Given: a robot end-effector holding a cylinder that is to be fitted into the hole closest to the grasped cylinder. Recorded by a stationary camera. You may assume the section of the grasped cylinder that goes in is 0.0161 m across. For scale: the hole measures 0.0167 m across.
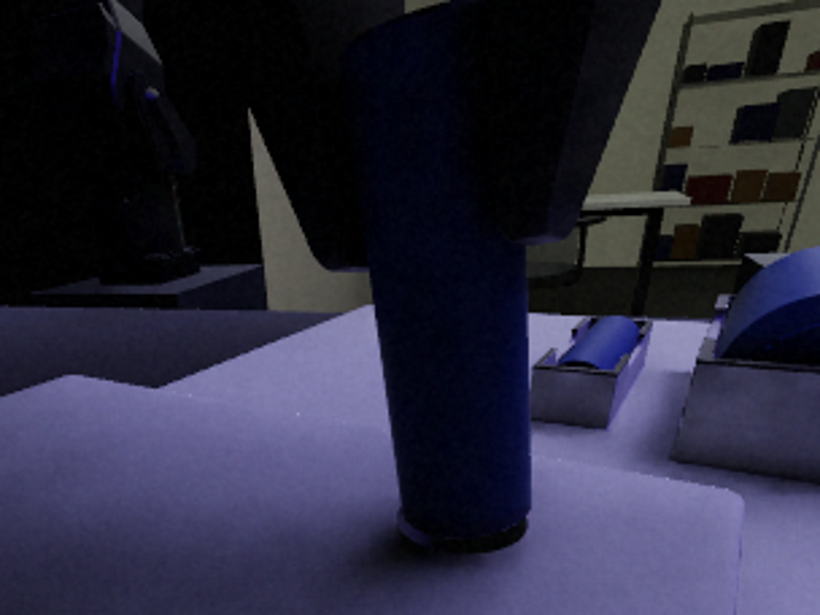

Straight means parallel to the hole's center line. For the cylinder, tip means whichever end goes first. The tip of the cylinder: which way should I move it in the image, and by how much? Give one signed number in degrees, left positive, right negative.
8°

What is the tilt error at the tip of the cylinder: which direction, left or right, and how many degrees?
Right, 8°

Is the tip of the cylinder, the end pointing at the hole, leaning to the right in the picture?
Yes

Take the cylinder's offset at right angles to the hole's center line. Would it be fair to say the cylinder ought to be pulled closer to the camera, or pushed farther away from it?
pushed
